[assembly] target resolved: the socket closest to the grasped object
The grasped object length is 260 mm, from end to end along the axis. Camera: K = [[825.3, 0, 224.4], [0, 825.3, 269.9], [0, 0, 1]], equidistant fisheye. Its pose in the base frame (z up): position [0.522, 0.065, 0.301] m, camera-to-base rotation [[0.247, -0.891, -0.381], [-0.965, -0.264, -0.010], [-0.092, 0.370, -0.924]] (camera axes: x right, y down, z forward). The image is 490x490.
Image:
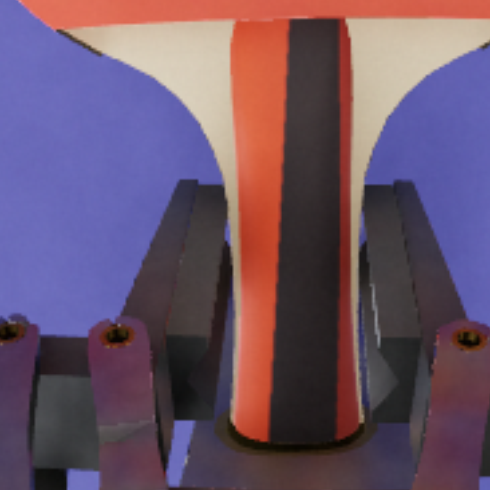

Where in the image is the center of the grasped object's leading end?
(297, 417)
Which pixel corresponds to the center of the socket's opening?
(296, 424)
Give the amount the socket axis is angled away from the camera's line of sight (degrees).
58°
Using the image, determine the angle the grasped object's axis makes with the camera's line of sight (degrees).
52°
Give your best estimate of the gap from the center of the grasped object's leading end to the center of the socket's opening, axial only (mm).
2.2 mm
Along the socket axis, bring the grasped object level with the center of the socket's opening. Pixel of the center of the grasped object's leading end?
(297, 424)
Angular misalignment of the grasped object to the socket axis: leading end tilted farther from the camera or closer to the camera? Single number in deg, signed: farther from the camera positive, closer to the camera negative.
+6
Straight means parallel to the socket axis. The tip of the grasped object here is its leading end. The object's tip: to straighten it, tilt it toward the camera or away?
Toward, by 6°.
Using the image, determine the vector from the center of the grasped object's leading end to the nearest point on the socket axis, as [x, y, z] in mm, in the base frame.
[-0.1, 0.3, 0.1]
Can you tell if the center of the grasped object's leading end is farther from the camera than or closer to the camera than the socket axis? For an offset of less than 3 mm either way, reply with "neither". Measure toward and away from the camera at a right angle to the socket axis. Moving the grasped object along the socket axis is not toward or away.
neither
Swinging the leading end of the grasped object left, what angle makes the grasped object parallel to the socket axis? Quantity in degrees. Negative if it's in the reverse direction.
-1
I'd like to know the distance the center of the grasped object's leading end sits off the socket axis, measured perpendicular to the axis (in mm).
0.3 mm
